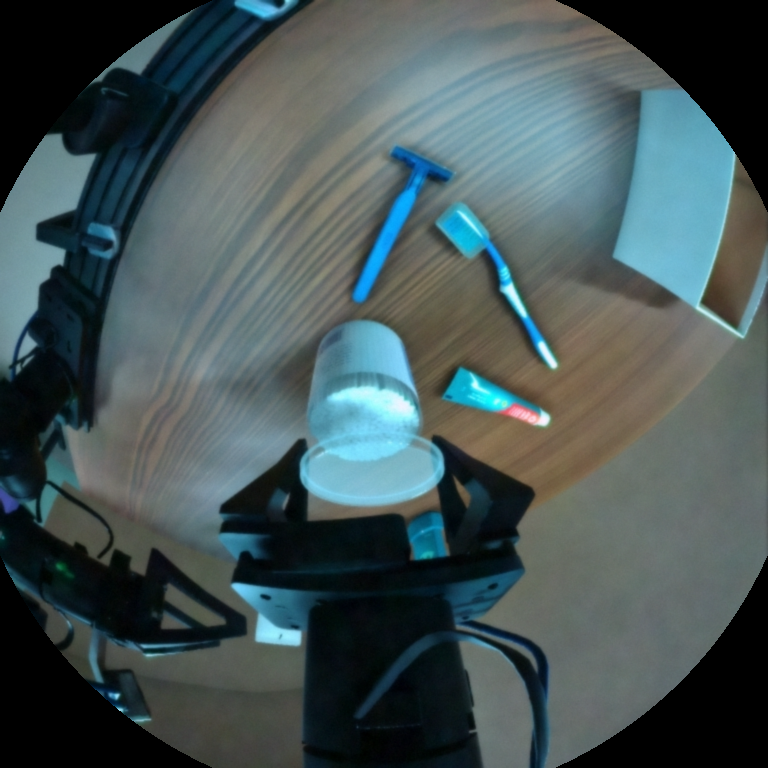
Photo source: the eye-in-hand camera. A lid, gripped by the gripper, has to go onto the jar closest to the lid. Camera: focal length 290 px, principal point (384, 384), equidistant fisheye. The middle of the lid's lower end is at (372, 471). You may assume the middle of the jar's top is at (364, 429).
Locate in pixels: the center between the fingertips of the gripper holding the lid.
(370, 448)
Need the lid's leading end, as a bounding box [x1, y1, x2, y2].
[300, 429, 443, 498]
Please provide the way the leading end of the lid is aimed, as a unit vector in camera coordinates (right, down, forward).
[-0.07, -0.71, 0.70]
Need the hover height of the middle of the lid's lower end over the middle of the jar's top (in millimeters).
32 mm
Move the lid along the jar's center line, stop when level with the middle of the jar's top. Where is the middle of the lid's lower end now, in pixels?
(369, 429)
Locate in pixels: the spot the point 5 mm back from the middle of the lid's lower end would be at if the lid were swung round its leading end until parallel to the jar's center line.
(372, 478)
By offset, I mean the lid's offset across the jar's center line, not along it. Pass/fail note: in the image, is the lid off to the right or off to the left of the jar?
Off to the right
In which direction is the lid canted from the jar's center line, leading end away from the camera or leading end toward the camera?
toward
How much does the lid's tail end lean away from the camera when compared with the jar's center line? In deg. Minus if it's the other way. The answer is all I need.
6
